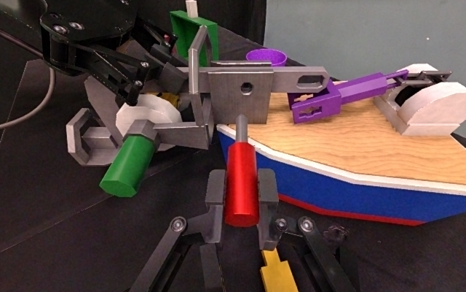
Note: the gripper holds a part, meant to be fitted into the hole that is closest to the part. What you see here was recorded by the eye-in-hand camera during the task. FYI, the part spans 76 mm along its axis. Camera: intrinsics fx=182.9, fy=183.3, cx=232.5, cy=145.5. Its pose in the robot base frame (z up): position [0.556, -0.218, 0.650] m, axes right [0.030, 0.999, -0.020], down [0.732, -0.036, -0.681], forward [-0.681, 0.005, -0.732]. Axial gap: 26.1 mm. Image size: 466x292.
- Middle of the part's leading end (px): [241, 116]
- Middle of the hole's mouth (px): [246, 88]
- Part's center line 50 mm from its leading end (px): [241, 173]
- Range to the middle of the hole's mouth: 15.5 cm
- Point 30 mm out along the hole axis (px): [247, 111]
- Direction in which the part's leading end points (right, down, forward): [0.03, -0.74, 0.67]
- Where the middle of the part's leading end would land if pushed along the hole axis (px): [241, 96]
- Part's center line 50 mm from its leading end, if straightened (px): [241, 172]
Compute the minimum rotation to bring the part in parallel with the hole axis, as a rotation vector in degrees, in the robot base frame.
[0, -1, 0]
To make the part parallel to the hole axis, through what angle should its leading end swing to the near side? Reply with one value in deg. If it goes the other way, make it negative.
-1
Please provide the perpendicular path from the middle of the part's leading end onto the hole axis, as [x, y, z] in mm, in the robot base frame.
[0.3, 4.1, 7.4]
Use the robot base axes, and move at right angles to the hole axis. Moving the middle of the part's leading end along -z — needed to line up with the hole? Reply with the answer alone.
No
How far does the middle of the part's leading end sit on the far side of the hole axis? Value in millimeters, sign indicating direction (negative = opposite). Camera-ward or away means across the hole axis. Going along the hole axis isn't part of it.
+7.2
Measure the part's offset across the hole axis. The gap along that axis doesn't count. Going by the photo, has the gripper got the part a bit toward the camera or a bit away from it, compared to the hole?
A bit away from the camera, 7.2 mm.
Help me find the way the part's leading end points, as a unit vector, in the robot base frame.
[-1.00, 0.06, 0.02]
